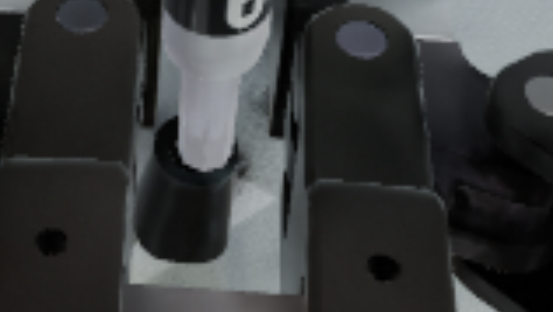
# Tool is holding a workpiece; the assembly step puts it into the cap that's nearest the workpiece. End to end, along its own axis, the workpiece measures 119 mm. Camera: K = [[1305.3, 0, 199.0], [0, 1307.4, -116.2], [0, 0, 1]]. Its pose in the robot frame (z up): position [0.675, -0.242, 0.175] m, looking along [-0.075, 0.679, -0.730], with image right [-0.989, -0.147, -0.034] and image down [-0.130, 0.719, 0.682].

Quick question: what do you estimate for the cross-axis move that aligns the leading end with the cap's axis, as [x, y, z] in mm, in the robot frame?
[0.2, 0.0, -7.2]
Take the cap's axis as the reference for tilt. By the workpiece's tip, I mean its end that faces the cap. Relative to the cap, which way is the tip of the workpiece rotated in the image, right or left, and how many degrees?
Right, 5.8 degrees
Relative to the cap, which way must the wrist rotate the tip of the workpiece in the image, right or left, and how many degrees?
Left, 5.8 degrees
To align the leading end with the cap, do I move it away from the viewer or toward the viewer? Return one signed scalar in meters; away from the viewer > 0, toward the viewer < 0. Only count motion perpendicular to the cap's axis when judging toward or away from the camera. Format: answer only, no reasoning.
0.0070
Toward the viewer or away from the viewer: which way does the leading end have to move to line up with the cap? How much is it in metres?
0.0070 m away
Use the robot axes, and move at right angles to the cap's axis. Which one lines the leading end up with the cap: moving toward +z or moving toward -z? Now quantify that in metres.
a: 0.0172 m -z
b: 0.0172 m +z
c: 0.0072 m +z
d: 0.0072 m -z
d
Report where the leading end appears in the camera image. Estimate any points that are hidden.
(204, 148)
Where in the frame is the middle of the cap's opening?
(196, 148)
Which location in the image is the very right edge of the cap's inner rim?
(224, 155)
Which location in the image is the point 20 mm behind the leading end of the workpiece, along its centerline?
(210, 73)
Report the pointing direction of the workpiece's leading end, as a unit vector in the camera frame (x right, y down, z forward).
[-0.04, 0.73, 0.68]
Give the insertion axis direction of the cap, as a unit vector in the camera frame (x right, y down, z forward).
[-0.15, 0.72, 0.68]
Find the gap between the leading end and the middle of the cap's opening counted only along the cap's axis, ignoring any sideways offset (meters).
0.0100
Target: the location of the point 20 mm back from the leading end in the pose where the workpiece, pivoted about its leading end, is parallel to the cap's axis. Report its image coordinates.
(224, 74)
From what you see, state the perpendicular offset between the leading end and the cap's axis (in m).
0.0072
